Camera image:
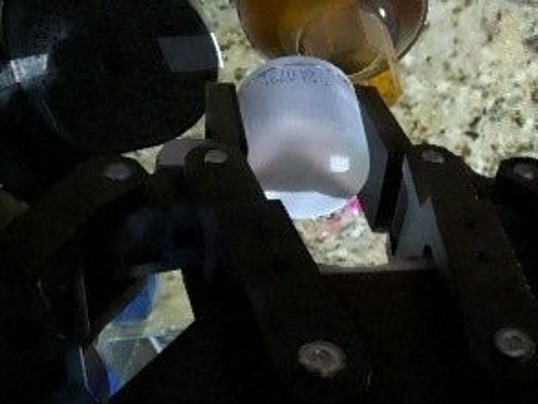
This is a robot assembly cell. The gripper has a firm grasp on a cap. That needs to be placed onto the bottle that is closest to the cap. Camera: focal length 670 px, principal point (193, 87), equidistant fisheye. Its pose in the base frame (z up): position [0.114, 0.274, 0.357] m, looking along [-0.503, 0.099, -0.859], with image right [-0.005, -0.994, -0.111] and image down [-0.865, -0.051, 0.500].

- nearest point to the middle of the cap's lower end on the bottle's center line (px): (359, 106)
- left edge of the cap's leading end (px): (234, 115)
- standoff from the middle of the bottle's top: 10.0 mm
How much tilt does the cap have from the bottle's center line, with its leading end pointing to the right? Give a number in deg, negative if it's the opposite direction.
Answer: -2
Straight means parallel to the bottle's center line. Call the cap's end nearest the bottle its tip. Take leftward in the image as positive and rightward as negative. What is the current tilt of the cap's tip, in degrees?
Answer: 2°
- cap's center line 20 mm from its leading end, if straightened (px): (297, 154)
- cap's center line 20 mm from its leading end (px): (301, 161)
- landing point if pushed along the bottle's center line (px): (294, 87)
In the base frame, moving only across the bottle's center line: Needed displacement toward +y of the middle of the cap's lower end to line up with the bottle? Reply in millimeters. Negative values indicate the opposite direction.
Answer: -16.0
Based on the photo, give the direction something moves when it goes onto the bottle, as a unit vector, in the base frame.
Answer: [0.00, 0.00, -1.00]
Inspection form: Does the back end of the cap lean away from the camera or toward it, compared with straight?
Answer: The back end leans 6° away from the camera.
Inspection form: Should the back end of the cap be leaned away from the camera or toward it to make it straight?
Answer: The back end should be leaned 6° toward the camera.
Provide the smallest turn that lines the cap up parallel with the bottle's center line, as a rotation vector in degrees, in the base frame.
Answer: [-3, 5, 0]
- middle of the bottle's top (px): (356, 86)
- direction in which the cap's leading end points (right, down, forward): [0.06, -0.58, 0.81]
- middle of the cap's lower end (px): (295, 107)
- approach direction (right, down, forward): [0.11, -0.50, 0.86]
